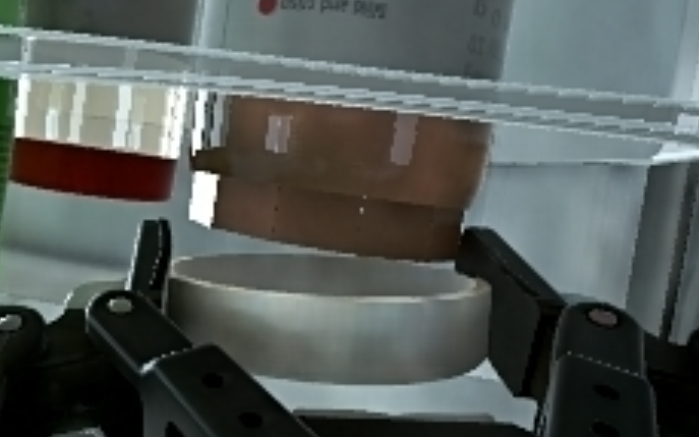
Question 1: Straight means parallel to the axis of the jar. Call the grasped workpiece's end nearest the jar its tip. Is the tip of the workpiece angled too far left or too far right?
Too far left
